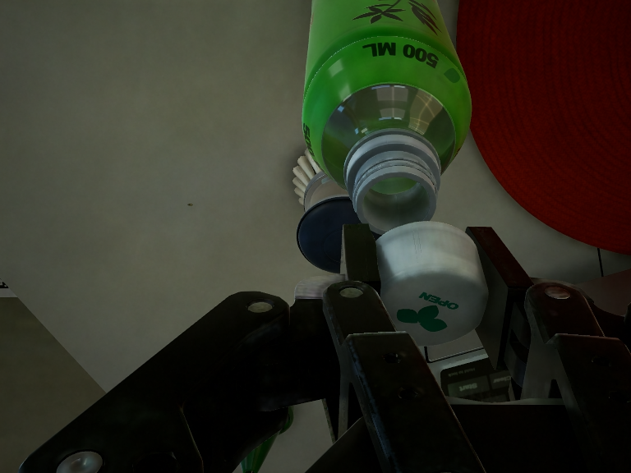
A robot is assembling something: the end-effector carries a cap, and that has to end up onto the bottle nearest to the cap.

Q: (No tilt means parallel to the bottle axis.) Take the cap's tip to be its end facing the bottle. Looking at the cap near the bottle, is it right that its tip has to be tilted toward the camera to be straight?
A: No
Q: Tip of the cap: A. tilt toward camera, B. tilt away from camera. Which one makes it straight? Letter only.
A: B
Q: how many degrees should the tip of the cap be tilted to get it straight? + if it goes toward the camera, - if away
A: -5°
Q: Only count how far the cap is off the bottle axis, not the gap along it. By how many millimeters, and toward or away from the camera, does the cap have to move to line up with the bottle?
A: 6.6 mm away from the camera.
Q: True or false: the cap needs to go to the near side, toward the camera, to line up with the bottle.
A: False
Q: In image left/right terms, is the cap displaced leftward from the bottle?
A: No
